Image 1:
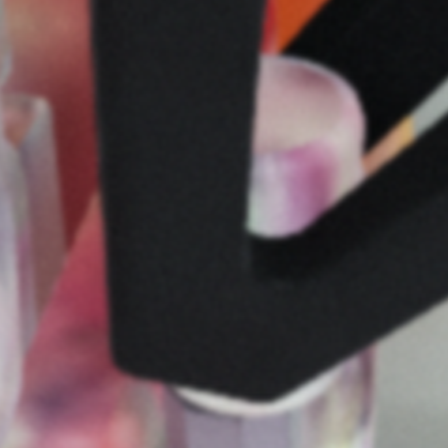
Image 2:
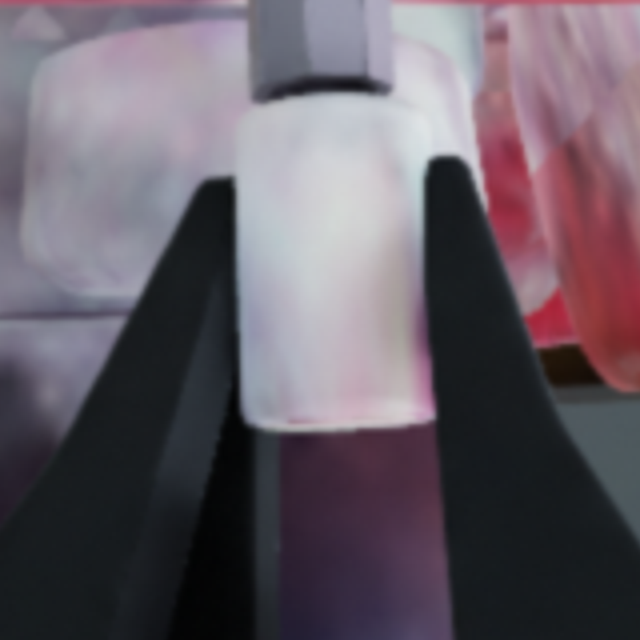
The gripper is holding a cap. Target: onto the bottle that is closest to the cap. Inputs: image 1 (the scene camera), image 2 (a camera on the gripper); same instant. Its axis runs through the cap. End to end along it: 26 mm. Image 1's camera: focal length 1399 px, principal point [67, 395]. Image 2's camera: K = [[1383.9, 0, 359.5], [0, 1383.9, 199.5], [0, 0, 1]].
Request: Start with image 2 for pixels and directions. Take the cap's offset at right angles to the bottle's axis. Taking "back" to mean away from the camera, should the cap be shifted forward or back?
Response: back

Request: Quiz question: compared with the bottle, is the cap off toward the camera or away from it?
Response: Toward it

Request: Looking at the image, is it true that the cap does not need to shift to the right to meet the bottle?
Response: Yes

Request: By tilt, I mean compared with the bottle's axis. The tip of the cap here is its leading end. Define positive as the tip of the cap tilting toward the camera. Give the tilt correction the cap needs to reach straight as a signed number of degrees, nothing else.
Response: 2

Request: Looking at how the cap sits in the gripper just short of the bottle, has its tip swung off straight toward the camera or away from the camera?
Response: Its tip has swung 2° away from the camera.

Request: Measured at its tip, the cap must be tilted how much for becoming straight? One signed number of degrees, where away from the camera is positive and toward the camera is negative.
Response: -2°
